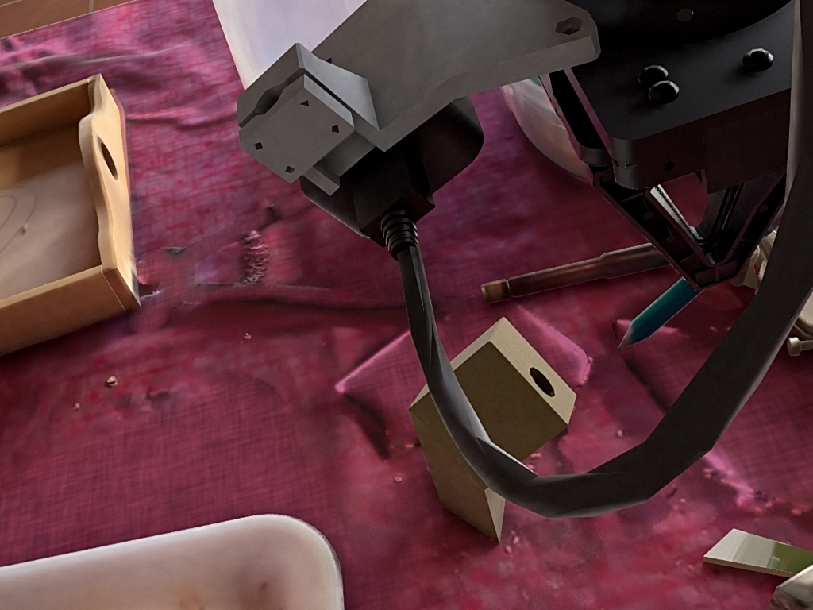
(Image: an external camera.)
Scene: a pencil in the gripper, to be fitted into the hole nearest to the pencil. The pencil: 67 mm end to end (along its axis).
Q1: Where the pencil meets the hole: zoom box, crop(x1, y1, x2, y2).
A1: crop(500, 220, 710, 430)
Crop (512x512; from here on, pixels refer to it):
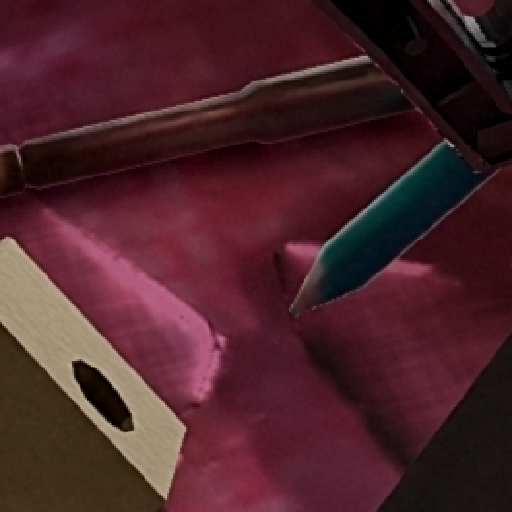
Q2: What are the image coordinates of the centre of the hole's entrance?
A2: [102, 395]
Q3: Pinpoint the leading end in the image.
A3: [291, 313]
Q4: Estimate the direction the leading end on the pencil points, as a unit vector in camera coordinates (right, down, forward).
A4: [-0.63, 0.65, 0.42]
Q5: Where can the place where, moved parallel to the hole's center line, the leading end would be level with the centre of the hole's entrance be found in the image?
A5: [129, 441]
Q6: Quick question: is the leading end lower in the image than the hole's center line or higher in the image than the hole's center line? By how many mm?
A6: 7 mm lower
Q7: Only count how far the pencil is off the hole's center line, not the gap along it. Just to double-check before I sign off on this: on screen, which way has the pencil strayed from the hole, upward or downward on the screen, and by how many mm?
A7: Downward, 7 mm
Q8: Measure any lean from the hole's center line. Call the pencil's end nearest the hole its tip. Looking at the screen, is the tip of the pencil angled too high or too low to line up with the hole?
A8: Too low
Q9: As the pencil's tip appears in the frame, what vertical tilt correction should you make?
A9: Tip tilted up
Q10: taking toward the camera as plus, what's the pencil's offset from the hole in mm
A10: +3 mm
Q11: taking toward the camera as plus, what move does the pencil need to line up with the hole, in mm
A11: -3 mm
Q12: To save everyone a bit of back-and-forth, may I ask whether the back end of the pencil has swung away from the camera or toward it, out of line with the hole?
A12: Toward
